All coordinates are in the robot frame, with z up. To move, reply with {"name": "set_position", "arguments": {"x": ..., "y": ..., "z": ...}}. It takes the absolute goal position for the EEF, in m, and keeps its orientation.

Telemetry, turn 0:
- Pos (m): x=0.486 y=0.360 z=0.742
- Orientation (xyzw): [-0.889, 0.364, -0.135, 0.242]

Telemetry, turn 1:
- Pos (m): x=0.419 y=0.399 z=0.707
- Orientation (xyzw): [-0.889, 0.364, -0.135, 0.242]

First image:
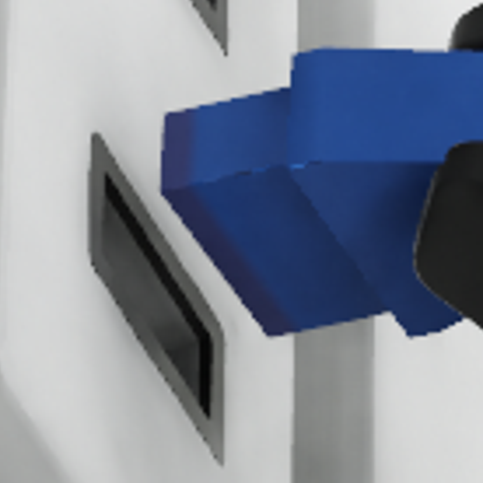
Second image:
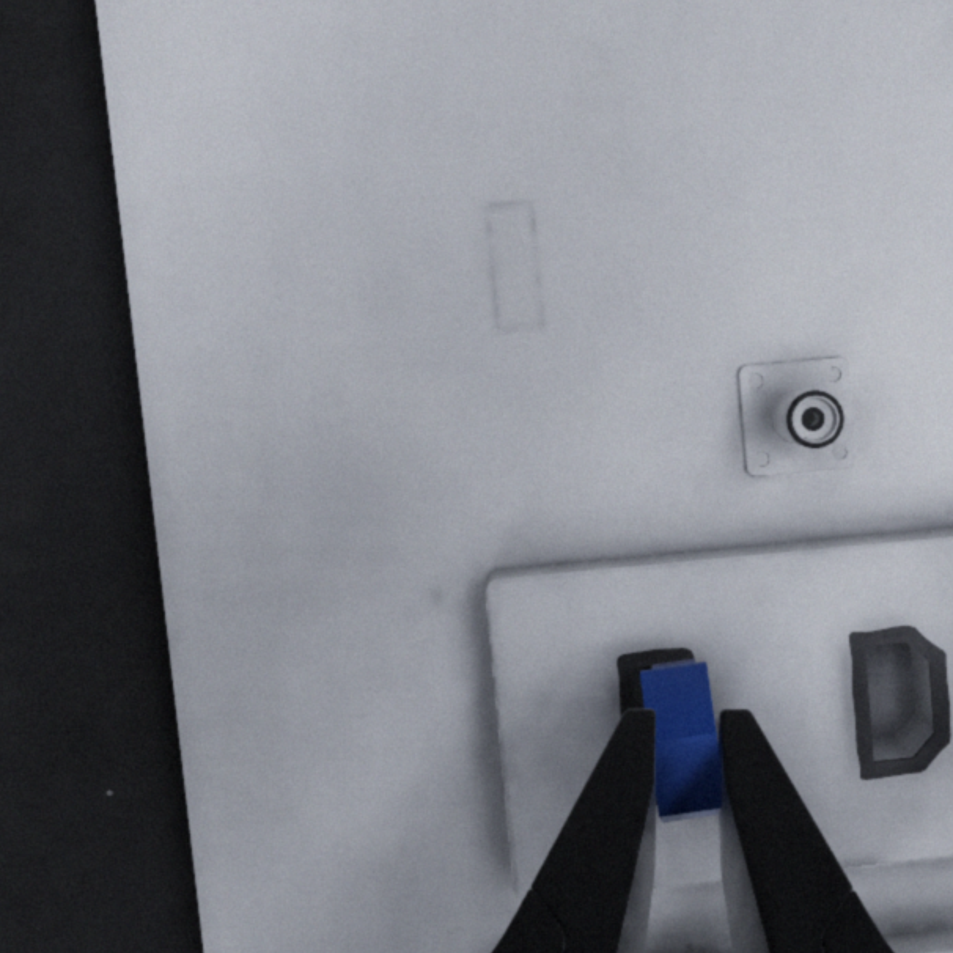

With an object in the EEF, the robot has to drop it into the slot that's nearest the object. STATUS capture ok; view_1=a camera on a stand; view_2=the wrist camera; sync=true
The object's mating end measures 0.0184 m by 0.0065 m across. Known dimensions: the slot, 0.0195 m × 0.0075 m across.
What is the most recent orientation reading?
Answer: [-0.889, 0.364, -0.135, 0.242]

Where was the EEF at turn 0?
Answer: x=0.486 y=0.360 z=0.742
